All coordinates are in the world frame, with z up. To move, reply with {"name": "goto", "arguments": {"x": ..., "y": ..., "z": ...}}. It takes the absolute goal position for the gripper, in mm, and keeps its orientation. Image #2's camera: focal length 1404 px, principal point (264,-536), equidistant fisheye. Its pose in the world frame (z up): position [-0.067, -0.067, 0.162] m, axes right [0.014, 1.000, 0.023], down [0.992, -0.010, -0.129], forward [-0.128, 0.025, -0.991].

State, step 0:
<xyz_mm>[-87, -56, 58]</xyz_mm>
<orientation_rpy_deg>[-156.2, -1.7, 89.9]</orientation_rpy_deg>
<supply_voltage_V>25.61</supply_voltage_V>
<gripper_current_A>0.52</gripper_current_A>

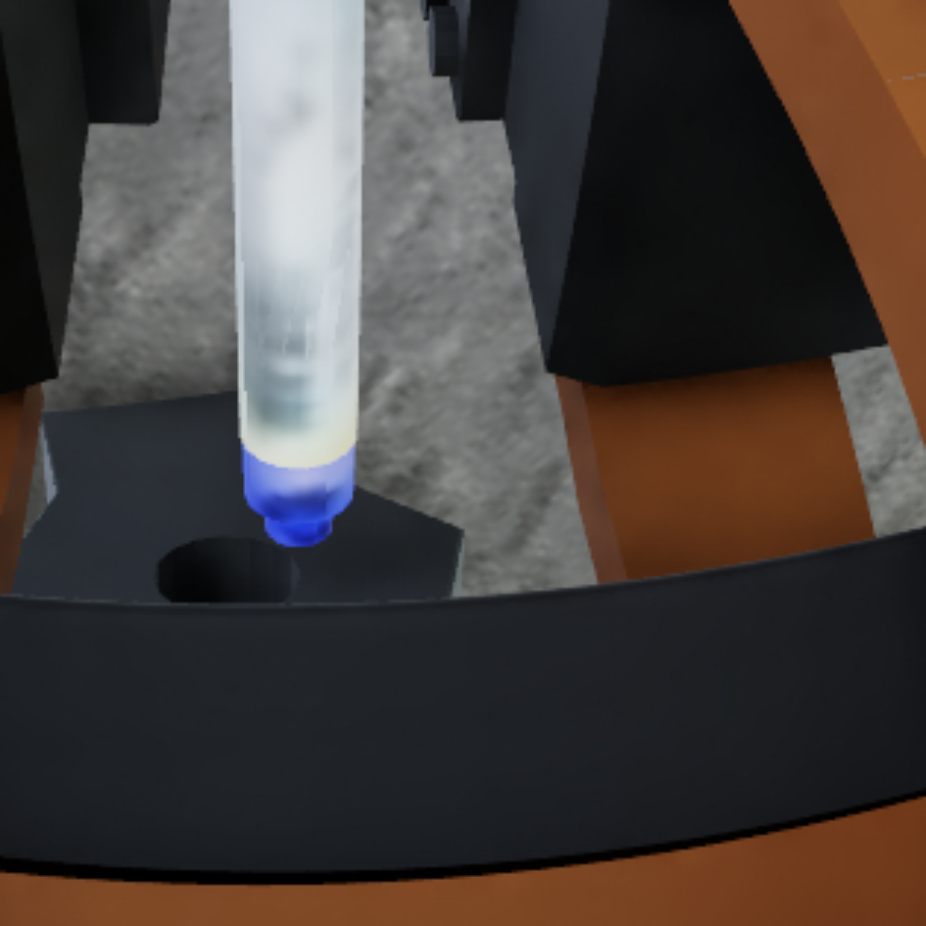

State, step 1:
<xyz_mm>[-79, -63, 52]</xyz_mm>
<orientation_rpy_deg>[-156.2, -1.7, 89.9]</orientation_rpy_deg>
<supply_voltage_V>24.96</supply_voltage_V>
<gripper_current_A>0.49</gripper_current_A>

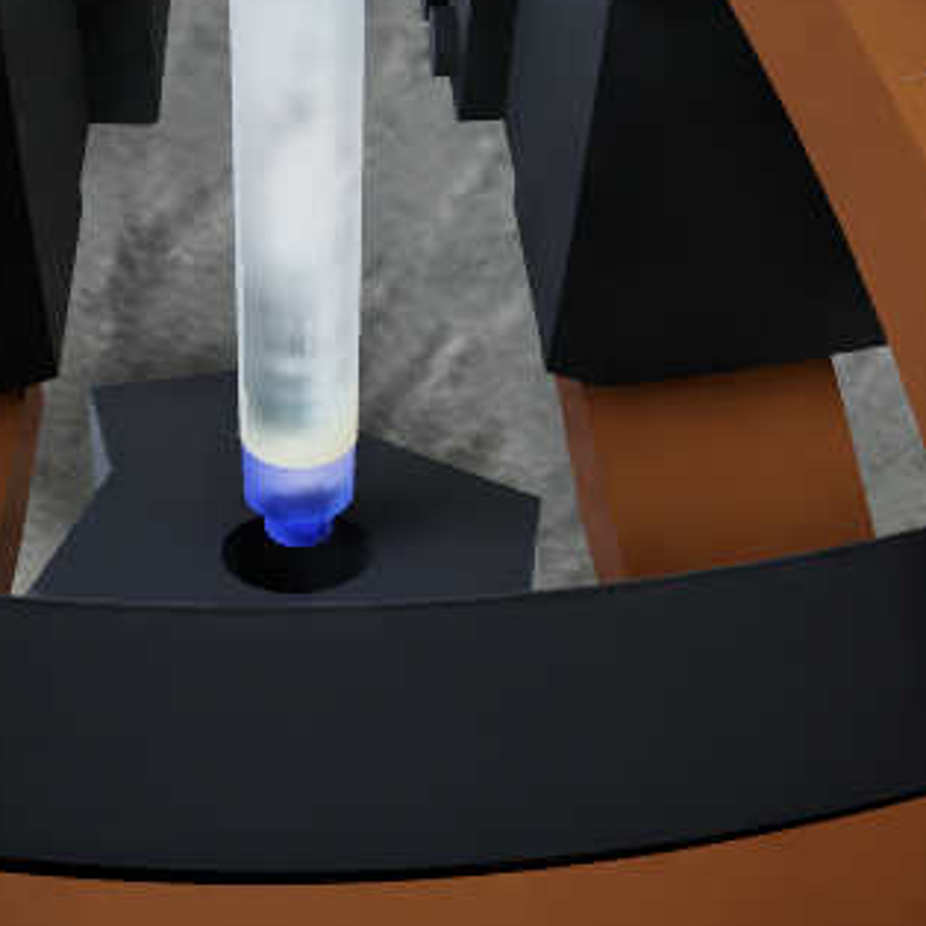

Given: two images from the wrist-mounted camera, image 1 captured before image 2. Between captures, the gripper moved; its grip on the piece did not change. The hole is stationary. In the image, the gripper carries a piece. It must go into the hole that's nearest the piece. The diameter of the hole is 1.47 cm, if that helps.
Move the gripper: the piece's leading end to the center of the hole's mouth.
{"name": "goto", "arguments": {"x": -77, "y": -63, "z": 54}}

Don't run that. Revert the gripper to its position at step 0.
{"name": "goto", "arguments": {"x": -87, "y": -56, "z": 58}}
